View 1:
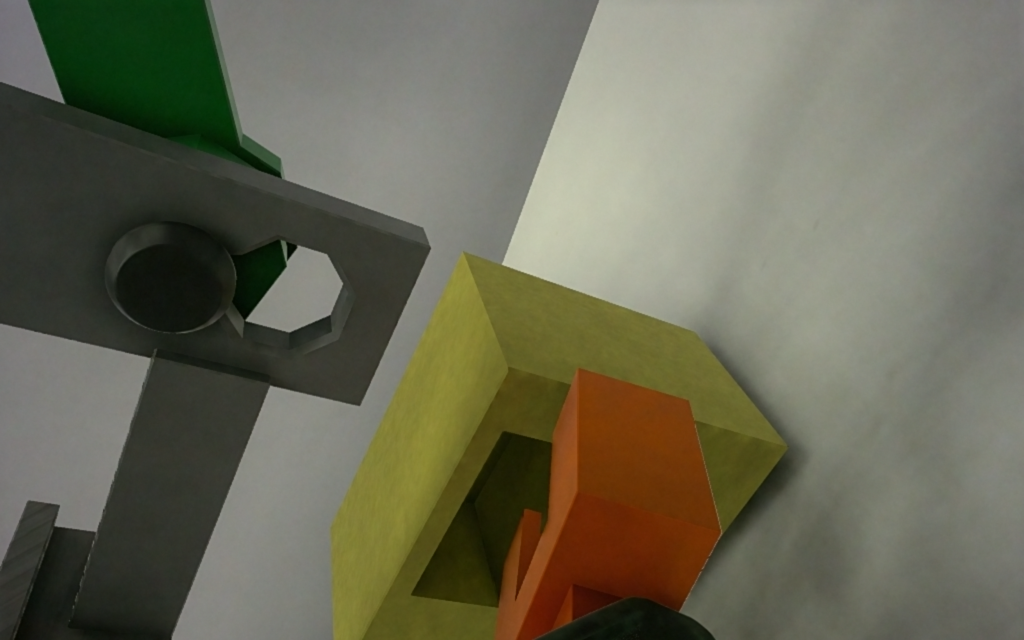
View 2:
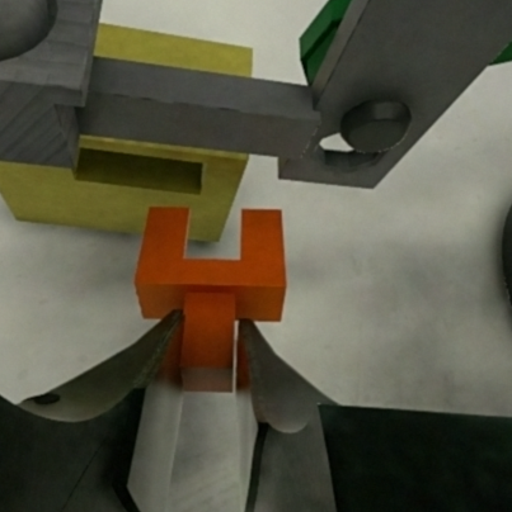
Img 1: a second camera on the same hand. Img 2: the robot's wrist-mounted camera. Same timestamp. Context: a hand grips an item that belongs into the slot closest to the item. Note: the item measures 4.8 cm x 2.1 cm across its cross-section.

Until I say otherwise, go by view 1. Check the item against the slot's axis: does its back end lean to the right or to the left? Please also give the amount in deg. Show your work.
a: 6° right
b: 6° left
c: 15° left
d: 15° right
Leading end at (590, 486)
30 mm back along its center line: (593, 606)
If it were straight, that would be at (649, 617)
The difference has a component of 49.8 px to the left
At about 6.36 px/mm, that's 49.8 / 6.36 = 7.8 mm
Its back end leans asin(7.8 / 30) = 15° that way, so its leading end points to the right
Answer: c
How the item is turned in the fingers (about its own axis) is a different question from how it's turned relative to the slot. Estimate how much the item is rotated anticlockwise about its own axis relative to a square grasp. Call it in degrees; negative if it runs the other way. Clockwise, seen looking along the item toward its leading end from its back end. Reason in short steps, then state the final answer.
Across its leading end, its midline runs from (538, 471) to (642, 501)
Square in the fingers, that would run from (538, 471) to (642, 502)
So it's rolled about 1° anticlockwise
Answer: 1
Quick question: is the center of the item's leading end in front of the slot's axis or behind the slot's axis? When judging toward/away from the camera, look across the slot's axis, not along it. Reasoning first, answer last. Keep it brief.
View 1: leading end at (590, 486), slot at (501, 526)
View 2: leading end at (215, 227), slot at (137, 172)
Let g be the gap along the axis, d the offset away from view 1's camera, and s the offset to the right in view 1
s ≈ 20.3 mm
In view 1 it looks -2.2 mm out along the axis: 0.74 g + 0.67 d - 0.05 s = -2.2
In view 2 it looks 31.4 mm across the axis (right is positive): -0.68 d + 0.73 s = 31.4
Solving: g = 20.5 mm, d = -24.4 mm
Answer: In front
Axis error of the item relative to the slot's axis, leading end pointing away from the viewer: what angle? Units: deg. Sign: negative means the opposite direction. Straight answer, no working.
11
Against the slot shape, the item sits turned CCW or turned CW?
CCW
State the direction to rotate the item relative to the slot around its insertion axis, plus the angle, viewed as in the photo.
clockwise, 10°
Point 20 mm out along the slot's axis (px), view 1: (521, 597)
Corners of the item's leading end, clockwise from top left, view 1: (577, 366), (690, 399), (601, 590), (503, 562)
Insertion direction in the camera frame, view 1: [-0.22, -0.51, 0.83]
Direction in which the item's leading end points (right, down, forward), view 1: [0.08, -0.42, 0.90]
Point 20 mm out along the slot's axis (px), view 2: (131, 218)
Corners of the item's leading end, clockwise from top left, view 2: (149, 205), (281, 208), (277, 247), (156, 244)
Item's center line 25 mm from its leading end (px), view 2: (212, 279)
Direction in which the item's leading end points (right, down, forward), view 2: [0.03, -0.76, 0.65]
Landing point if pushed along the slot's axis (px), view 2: (218, 181)
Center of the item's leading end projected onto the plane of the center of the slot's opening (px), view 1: (561, 420)
